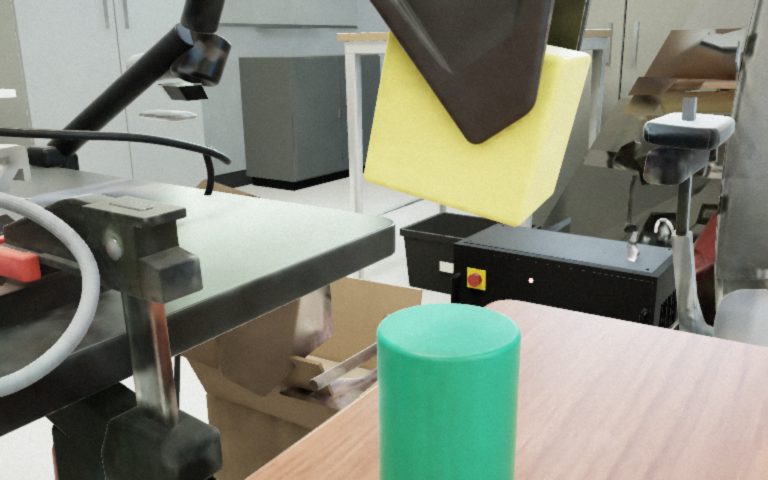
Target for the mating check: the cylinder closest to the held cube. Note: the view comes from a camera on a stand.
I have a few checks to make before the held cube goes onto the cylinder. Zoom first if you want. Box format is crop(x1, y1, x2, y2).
crop(270, 110, 580, 420)
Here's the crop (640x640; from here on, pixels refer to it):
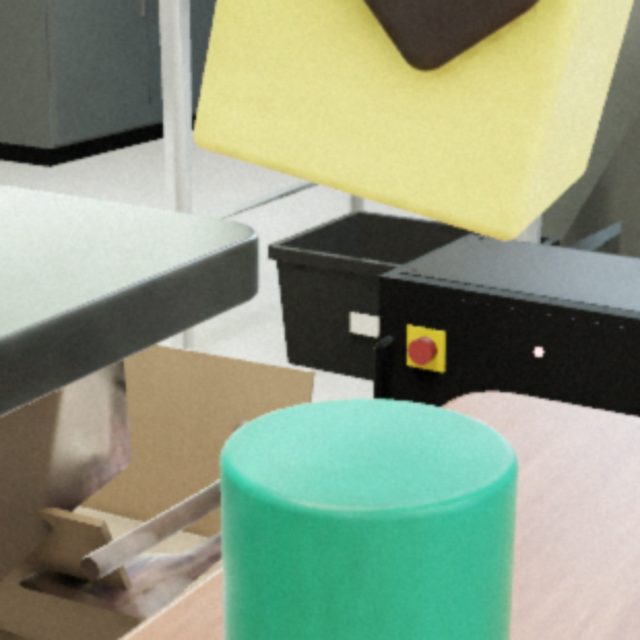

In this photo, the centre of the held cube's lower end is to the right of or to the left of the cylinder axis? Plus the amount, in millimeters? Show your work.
Lower end at [397, 164], cylinder at [368, 447]
Gap along the axis ≈ 28.7 mm
Pushed straight on, it lands at [392, 449]
Its miss has a component of 24.4 px right
Scale that way ≈ 10.16 px/mm
Offset = 24.4 / 10.16 = 2.4 mm
So: Right, 2.4 mm

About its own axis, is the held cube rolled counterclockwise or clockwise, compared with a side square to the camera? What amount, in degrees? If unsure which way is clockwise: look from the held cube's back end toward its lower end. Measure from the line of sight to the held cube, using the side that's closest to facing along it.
Clockwise, 16°

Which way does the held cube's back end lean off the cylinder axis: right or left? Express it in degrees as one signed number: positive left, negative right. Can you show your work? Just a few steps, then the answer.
Lower end at [397, 164]
10 mm back along its center line: [420, 60]
If it were straight, that would be at [398, 57]
The difference has a component of 21.9 px right
At about 11.03 px/mm, that's 21.9 / 11.03 = 2.0 mm
Its back end leans asin(2.0 / 10) = 12° that way, so its lower end points left
So: -12

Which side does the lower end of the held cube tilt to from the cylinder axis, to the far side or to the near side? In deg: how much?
Far side, 4°

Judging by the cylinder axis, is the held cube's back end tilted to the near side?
Yes

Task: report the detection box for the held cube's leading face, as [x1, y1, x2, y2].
[185, 100, 586, 248]

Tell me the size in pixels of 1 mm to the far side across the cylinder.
3.9

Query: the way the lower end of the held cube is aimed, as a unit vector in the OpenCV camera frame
[-0.18, 0.92, 0.34]

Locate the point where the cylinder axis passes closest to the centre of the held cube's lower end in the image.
[371, 163]
